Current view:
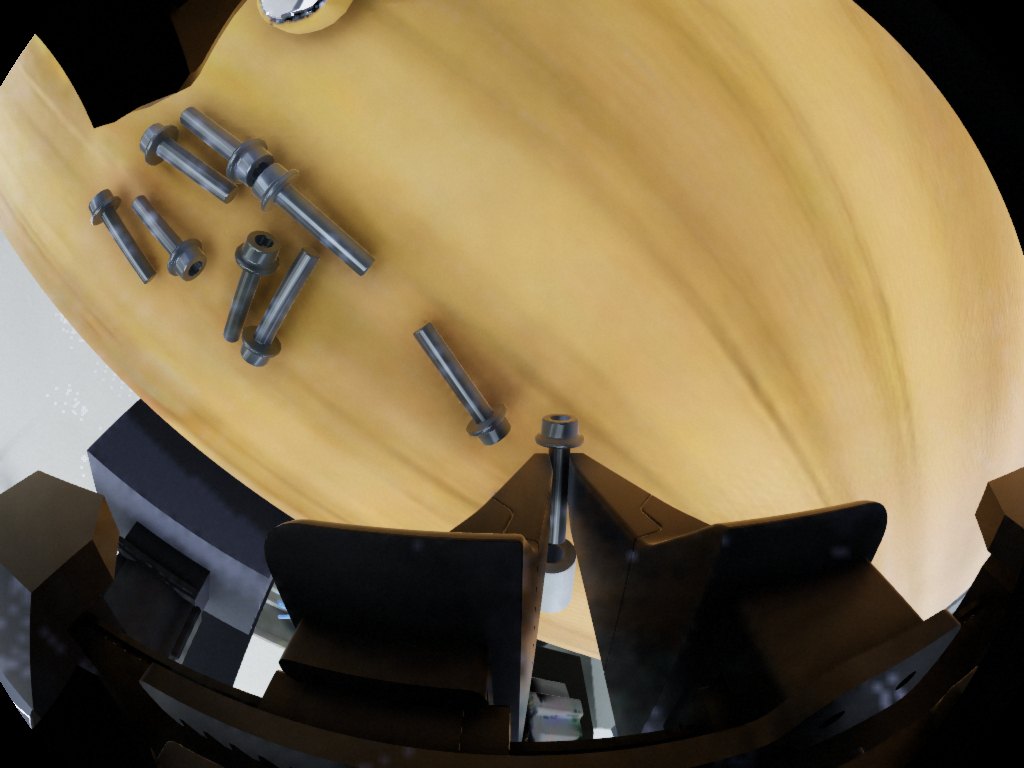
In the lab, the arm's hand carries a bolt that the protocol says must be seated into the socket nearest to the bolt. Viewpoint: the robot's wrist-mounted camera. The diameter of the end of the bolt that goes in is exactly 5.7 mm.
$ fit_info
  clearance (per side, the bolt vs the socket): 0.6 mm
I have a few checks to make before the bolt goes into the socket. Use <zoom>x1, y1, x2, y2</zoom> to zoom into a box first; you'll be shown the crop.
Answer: <zoom>460, 430, 610, 580</zoom>
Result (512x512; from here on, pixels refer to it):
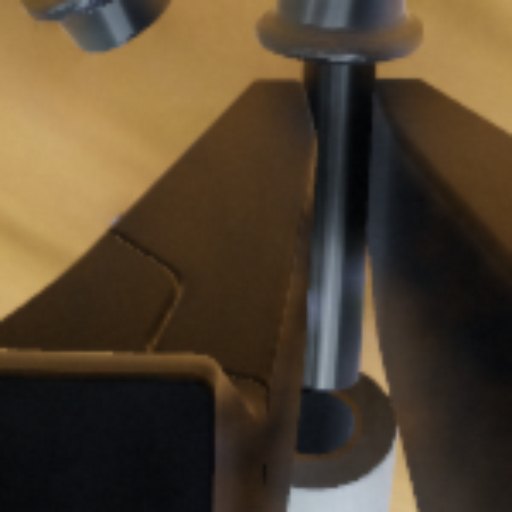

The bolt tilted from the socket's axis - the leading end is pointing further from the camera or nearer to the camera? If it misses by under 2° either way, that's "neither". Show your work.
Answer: Leading end at (325, 376)
30 mm back along its center line: (340, 39)
If it were straight, that would be at (334, 113)
The difference has a component of 94.0 px further from the camera
At about 8.78 px/mm, that's 94.0 / 8.78 = 10.7 mm
Its back end leans asin(10.7 / 30) = 21° that way, so its leading end points nearer to the camera
Answer: nearer

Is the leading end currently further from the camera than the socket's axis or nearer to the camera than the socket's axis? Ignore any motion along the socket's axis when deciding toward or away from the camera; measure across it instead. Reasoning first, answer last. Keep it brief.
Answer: Leading end at (325, 376), socket at (314, 422)
Gap along the axis ≈ 4.8 mm
Pushed straight in, it lands at (324, 409)
Its miss has a component of 13.6 px further from the camera
Scale that way ≈ 9.18 px/mm
Offset = 13.6 / 9.18 = 1.5 mm
Answer: further

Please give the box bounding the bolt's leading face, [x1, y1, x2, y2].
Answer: [291, 358, 359, 394]

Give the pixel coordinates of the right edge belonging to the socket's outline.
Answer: (355, 423)

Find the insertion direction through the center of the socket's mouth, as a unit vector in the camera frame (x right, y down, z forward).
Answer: [0.05, 0.86, 0.51]

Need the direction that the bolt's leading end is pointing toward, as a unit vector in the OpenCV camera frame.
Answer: [0.00, 0.99, 0.17]

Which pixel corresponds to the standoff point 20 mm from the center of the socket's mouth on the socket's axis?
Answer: (319, 270)

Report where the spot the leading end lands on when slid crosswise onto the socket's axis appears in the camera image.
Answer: (316, 389)
